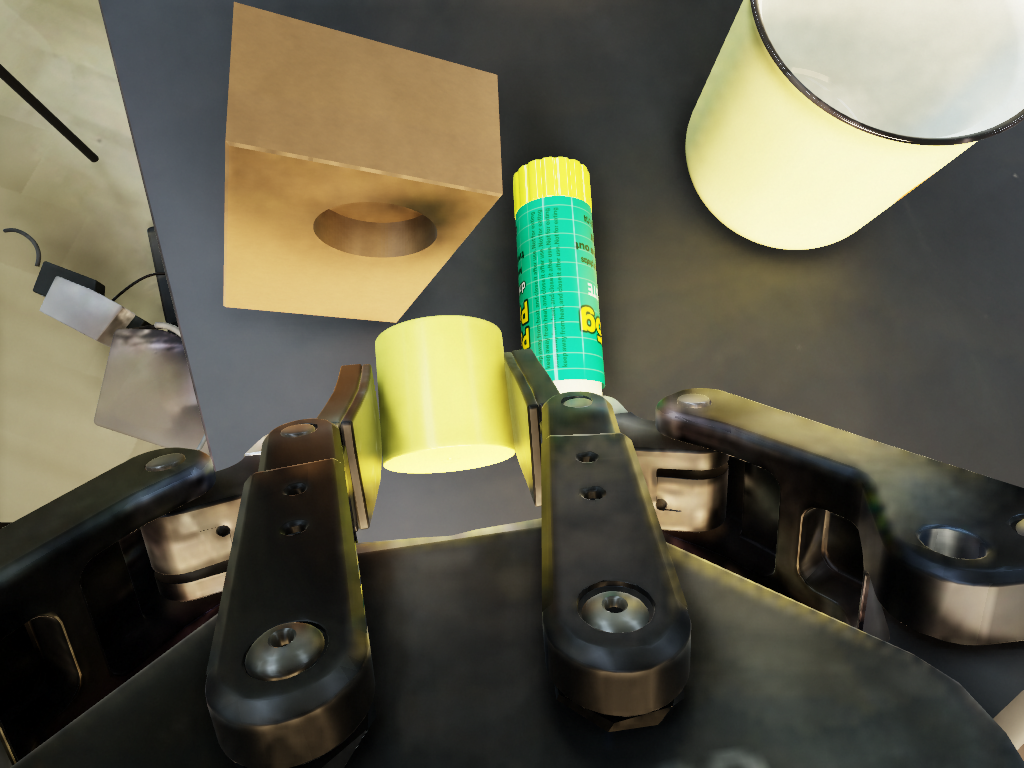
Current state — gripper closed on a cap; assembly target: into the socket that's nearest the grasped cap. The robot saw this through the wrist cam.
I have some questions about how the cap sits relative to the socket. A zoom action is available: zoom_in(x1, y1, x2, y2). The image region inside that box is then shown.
zoom_in(230, 80, 770, 620)
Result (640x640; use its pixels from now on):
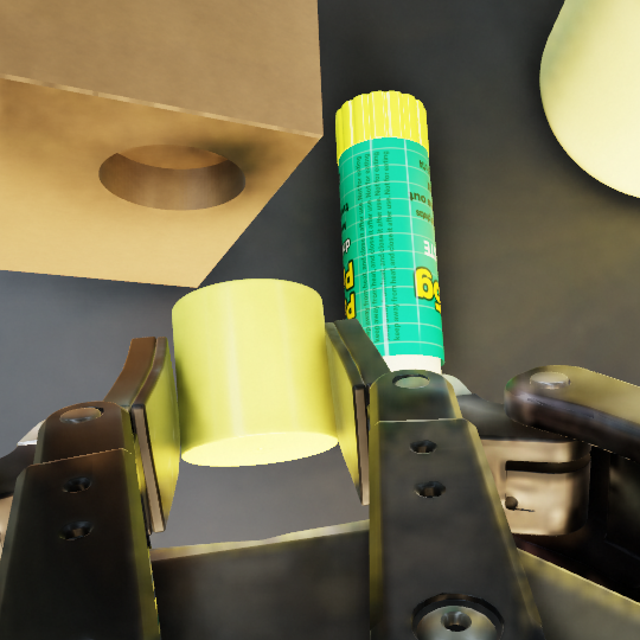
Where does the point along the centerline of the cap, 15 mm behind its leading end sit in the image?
(254, 380)
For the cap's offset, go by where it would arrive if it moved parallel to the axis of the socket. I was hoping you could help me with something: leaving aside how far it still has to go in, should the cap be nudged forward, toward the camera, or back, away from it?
back
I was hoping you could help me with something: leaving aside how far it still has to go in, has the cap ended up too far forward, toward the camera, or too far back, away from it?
forward
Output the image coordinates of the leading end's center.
(248, 309)
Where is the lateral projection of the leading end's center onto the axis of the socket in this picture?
(173, 330)
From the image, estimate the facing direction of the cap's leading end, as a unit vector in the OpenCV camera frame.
[-0.12, -0.95, 0.29]
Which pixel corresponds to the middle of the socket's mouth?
(173, 180)
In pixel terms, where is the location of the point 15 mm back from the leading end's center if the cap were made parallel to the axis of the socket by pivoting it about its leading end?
(249, 382)
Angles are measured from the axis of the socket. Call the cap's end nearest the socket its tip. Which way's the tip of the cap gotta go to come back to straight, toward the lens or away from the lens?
Toward
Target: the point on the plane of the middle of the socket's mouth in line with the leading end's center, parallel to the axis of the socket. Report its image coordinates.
(244, 148)
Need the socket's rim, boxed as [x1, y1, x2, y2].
[98, 144, 245, 210]
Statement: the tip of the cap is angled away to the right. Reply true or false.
false
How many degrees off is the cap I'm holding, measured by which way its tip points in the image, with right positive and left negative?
-3°
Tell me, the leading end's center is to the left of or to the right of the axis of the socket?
right
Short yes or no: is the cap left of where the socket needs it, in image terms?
No
